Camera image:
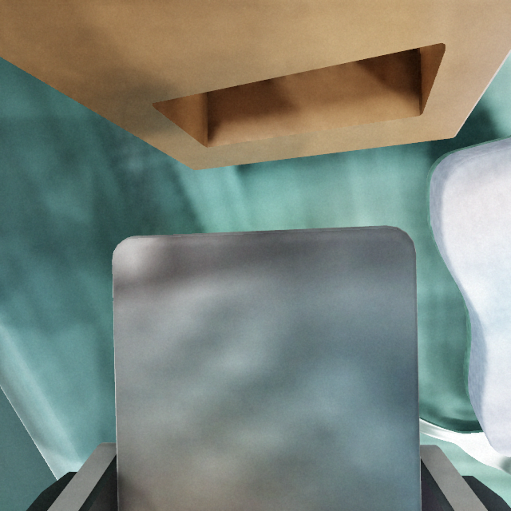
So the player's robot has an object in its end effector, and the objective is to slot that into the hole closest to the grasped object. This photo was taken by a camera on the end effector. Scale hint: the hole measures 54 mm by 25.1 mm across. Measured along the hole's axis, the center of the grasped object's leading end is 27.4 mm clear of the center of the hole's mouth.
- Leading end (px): [260, 234]
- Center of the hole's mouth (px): [291, 110]
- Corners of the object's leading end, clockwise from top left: [113, 236], [410, 223], [391, 233], [177, 241]
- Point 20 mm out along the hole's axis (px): [293, 202]
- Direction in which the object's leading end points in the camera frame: [-0.02, -1.00, 0.00]
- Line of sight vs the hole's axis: 63°
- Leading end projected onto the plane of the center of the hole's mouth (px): [259, 98]
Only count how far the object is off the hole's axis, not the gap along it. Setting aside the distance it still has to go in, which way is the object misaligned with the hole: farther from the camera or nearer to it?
Nearer
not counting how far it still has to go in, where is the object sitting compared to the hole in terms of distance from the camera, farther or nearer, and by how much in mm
nearer, 5 mm
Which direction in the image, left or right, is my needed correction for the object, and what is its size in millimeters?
Right, 7 mm
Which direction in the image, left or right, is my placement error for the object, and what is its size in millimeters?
Left, 7 mm
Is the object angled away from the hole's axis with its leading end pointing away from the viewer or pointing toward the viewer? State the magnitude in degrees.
3° toward
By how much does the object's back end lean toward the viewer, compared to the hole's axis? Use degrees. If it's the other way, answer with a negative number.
-3
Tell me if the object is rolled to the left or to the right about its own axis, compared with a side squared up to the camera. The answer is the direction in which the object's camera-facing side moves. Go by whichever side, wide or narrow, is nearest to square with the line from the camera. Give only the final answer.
Left
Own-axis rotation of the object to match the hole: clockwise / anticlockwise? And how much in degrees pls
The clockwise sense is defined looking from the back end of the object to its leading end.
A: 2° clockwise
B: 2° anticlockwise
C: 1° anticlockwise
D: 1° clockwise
B
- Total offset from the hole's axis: 9 mm
